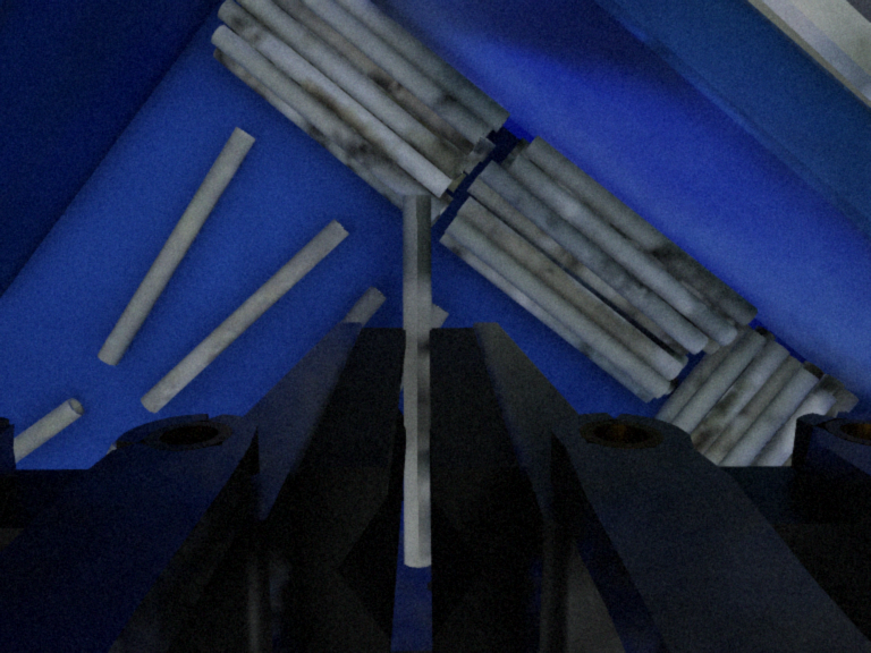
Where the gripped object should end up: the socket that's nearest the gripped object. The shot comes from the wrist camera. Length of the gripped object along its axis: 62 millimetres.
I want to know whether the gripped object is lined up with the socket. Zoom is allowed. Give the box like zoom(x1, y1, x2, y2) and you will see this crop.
zoom(280, 303, 630, 653)
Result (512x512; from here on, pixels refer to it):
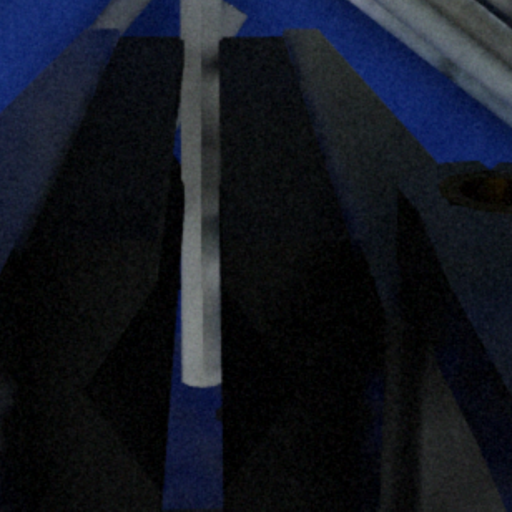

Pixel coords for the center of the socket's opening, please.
(244, 413)

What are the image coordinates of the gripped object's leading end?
(202, 379)

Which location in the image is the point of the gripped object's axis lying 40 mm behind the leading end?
(200, 36)

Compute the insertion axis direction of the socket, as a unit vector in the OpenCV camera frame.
[0.03, 1.00, 0.09]

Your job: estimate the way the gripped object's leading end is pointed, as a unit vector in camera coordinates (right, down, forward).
[0.01, 1.00, 0.03]

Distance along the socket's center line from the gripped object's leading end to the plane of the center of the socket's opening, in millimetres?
6.4 mm

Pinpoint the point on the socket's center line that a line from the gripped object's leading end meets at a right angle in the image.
(242, 362)

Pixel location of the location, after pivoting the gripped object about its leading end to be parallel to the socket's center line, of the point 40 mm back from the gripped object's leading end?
(190, 37)

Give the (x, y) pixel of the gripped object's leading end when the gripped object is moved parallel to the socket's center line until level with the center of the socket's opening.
(204, 432)

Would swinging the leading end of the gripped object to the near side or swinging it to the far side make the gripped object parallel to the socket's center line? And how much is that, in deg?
Far side, 4°

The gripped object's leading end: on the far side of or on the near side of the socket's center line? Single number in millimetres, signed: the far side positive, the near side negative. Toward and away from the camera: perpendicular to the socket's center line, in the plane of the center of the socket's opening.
-4.5

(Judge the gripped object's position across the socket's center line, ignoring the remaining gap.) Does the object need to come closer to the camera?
No.

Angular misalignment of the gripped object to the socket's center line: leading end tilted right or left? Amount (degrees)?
Left, 1°

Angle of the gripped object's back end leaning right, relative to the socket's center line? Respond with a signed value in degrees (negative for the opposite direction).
1
